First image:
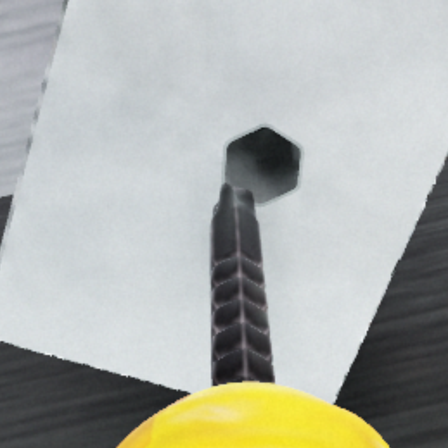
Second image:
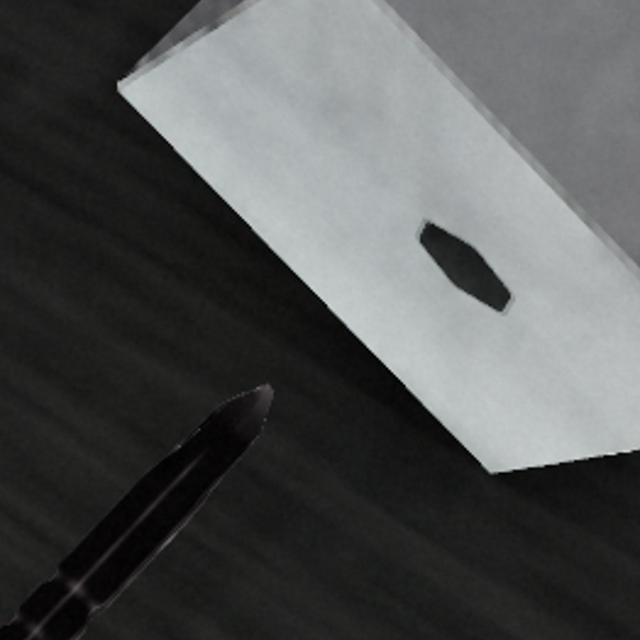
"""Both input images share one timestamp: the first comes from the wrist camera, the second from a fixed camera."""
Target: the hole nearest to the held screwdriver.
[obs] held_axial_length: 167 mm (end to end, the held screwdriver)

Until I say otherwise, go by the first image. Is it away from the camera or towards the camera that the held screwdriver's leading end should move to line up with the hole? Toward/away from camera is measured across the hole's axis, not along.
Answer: away
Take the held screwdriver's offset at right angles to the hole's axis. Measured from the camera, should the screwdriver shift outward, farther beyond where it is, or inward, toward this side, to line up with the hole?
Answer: Outward
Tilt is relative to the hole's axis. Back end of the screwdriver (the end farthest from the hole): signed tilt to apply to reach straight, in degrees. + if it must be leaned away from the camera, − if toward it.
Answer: 3°
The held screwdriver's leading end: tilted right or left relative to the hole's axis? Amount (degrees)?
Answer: left, 1°
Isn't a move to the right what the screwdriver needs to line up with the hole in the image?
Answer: Yes
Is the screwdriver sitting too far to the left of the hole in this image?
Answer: Yes
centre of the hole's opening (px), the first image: (262, 166)
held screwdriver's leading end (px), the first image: (232, 189)
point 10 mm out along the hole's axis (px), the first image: (264, 195)
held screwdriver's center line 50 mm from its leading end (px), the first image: (243, 394)
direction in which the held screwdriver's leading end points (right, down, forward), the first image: [-0.03, -0.52, 0.86]
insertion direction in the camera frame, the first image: [-0.02, -0.56, 0.83]
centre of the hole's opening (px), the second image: (464, 267)
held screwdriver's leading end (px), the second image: (269, 387)
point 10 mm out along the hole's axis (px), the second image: (393, 343)
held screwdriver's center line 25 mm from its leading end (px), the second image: (78, 590)
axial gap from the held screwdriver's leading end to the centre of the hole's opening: 23 mm
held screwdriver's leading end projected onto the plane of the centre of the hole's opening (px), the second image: (435, 212)
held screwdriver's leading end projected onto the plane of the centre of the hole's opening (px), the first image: (230, 122)
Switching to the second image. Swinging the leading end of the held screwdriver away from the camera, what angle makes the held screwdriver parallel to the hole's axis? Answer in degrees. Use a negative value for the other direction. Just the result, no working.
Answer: -3
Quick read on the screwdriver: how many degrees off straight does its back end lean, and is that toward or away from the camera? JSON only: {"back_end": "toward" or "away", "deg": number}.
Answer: {"back_end": "toward", "deg": 3}
